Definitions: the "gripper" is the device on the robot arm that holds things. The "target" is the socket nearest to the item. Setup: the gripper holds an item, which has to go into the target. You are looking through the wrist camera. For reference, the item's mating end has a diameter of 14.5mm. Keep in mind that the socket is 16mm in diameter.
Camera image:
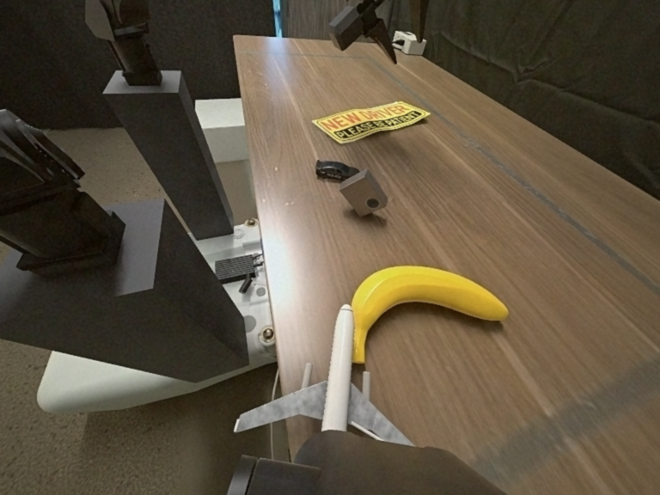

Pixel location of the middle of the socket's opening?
(372, 203)
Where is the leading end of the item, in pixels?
(347, 304)
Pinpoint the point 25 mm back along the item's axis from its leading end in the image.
(344, 335)
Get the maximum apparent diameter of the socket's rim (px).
12
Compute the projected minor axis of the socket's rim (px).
10
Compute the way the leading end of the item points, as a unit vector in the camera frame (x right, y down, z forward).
[0.14, -0.82, 0.55]
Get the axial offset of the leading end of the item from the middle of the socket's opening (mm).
151.1
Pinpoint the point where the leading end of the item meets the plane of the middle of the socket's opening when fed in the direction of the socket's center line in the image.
(377, 195)
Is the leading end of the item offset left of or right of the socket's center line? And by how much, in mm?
2.9 mm right
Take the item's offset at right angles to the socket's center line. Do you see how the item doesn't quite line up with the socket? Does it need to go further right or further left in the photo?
It needs to go further left.
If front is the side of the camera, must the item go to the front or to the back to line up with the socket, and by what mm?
To the back, 14.4 mm.
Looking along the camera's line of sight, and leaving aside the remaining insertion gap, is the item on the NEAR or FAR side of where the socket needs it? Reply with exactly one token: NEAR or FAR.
NEAR
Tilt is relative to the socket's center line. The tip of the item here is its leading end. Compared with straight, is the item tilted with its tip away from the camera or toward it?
It's tilted with its tip toward the camera.
